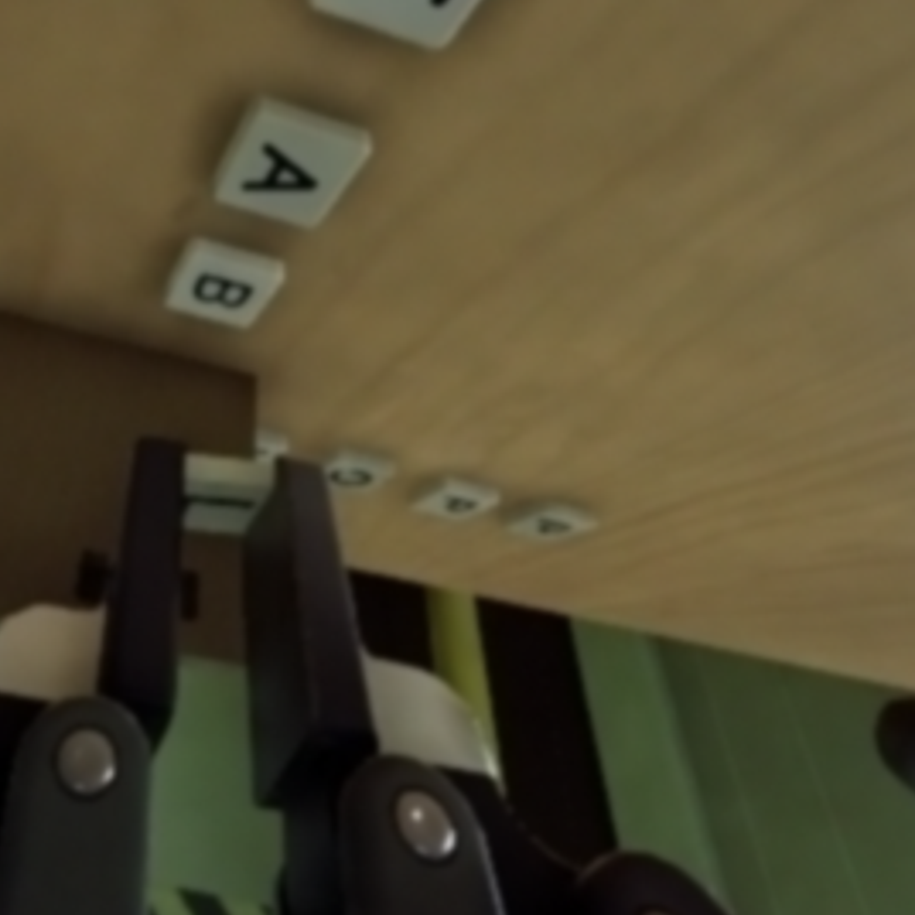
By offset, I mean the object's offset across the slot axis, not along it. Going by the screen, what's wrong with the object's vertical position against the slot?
It's high
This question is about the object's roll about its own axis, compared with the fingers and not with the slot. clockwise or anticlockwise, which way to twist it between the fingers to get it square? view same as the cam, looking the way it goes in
clockwise
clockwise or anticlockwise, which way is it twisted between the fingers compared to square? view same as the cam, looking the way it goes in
anticlockwise
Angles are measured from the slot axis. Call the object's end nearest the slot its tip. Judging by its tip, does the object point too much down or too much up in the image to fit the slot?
down
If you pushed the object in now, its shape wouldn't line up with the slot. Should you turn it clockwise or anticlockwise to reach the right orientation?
Turn it clockwise.
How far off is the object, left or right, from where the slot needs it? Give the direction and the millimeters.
3.1 mm right
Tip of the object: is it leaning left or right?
Right.
